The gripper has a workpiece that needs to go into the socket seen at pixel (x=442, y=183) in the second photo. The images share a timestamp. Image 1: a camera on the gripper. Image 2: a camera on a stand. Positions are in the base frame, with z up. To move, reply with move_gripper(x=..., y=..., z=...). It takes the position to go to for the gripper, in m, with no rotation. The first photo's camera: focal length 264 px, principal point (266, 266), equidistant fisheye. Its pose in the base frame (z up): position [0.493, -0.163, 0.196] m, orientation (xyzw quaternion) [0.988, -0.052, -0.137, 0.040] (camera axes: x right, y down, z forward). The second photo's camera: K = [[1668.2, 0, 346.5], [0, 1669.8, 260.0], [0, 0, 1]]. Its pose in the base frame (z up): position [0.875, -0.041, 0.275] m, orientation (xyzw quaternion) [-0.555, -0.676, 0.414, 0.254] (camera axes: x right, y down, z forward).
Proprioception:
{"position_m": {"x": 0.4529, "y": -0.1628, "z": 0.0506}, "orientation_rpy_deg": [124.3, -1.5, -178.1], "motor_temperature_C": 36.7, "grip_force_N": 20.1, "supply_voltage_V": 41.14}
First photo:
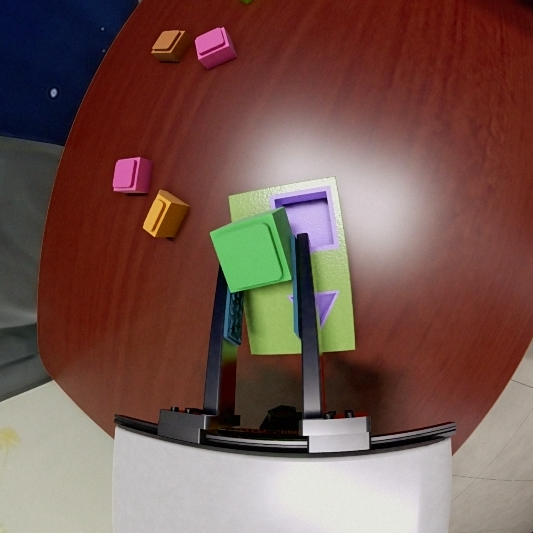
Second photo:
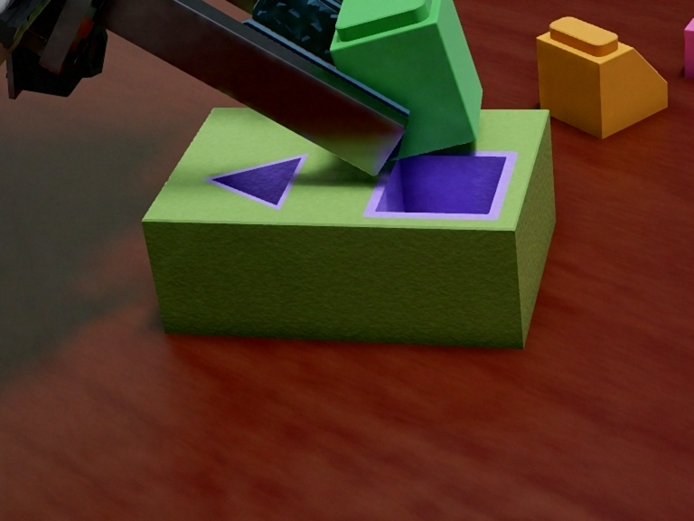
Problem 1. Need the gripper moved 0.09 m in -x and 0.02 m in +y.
move_gripper(x=0.3629, y=-0.1428, z=0.0506)
